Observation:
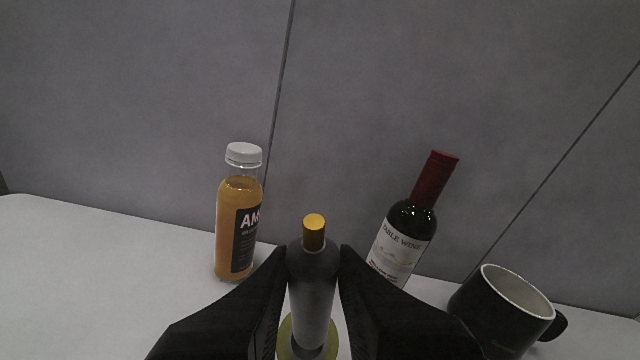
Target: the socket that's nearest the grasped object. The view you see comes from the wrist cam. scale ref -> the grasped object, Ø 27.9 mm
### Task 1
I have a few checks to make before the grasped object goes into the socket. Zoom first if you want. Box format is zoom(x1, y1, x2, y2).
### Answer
zoom(210, 210, 360, 360)
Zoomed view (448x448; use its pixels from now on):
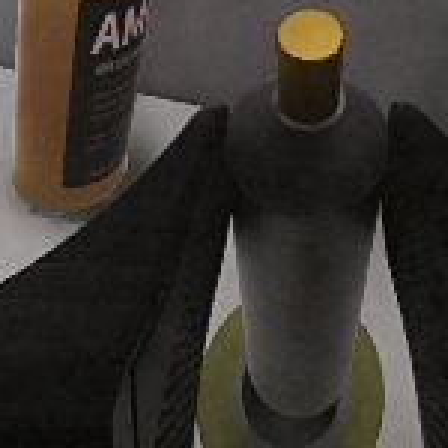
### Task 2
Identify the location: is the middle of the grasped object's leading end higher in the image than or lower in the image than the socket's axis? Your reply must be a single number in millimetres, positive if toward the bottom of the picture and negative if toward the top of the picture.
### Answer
0
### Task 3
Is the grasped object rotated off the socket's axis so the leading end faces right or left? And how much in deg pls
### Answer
1 deg right
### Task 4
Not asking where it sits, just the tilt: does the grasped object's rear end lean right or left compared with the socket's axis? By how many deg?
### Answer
1 deg left
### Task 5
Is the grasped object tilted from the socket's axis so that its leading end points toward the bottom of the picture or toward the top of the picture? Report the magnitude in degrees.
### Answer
1 deg down
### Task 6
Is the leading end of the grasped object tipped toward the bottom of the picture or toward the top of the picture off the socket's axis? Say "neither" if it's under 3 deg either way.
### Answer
neither
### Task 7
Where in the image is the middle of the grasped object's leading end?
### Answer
[300, 353]
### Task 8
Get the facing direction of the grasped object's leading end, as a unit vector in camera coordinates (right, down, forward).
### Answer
[-0.04, 0.80, 0.59]
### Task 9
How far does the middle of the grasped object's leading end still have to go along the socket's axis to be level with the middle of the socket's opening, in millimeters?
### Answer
Can't tell exactly from nearly end-on: about 6 to 30 mm. A side view would help.
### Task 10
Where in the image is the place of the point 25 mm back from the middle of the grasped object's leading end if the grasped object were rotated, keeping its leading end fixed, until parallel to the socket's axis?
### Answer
[302, 317]
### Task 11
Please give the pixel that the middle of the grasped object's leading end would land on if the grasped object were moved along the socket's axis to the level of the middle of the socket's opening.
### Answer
[298, 384]
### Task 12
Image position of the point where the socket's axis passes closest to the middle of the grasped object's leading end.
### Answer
[292, 354]
